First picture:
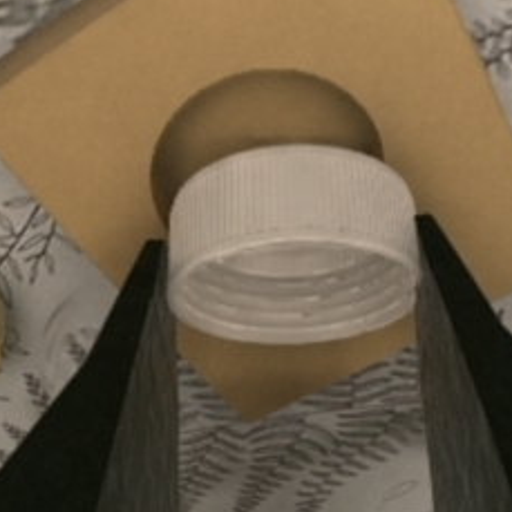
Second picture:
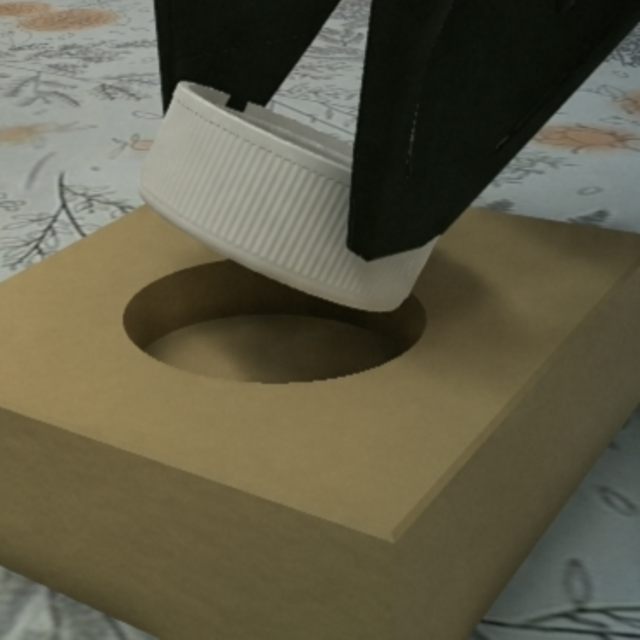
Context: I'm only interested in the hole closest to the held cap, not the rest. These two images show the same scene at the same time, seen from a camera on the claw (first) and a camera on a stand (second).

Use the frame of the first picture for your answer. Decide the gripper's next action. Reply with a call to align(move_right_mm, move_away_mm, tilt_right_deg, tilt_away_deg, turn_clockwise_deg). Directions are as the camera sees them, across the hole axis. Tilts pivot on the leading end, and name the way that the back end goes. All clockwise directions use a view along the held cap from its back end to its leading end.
align(-2.7, -1.4, 9, -27, 0)
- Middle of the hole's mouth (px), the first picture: (268, 179)
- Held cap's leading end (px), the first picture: (292, 208)
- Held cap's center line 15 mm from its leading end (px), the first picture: (296, 291)
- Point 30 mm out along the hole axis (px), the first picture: (291, 283)
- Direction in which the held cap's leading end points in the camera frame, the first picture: [-0.04, -0.90, 0.43]
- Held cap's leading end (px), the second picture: (263, 247)
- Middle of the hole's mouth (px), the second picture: (270, 313)
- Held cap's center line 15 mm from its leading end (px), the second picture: (310, 150)
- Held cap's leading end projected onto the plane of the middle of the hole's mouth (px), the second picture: (264, 304)
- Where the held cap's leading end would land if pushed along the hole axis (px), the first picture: (285, 182)
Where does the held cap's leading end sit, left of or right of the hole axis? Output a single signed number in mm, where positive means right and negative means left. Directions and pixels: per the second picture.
-0.7
